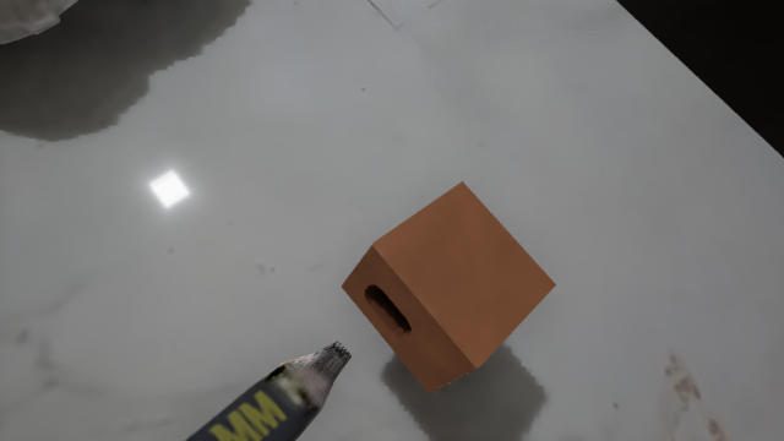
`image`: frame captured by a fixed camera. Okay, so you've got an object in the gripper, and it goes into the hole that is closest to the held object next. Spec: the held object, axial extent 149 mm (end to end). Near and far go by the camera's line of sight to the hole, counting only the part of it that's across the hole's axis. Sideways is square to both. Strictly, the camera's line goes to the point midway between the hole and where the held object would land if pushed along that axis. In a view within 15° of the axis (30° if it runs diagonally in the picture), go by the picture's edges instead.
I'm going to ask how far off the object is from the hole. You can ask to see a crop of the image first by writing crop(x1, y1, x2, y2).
crop(170, 151, 460, 441)
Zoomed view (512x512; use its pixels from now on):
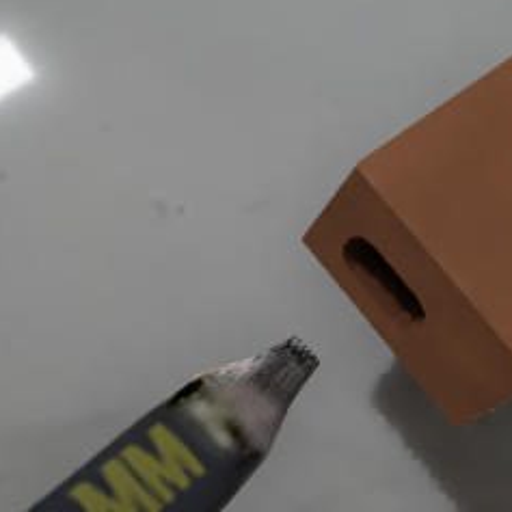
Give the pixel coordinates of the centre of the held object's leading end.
[307, 349]
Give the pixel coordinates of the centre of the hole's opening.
[382, 284]
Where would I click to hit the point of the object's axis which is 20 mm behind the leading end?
[176, 463]
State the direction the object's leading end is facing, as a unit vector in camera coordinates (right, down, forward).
[0.67, -0.49, 0.56]
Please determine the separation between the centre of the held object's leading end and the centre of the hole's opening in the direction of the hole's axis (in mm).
14 mm
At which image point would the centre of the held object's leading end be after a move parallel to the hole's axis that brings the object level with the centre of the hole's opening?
[385, 285]
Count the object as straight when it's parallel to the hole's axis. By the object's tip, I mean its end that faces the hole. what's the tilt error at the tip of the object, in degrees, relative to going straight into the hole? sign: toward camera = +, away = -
+2.0°
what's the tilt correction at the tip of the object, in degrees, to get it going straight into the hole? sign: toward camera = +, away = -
-2.0°
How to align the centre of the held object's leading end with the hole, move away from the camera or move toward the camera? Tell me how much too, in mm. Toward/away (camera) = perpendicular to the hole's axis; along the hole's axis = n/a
0 mm
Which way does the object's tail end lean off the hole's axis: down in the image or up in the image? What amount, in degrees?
Down, 1.3°
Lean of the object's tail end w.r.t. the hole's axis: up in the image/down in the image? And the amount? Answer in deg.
Down, 1.3°
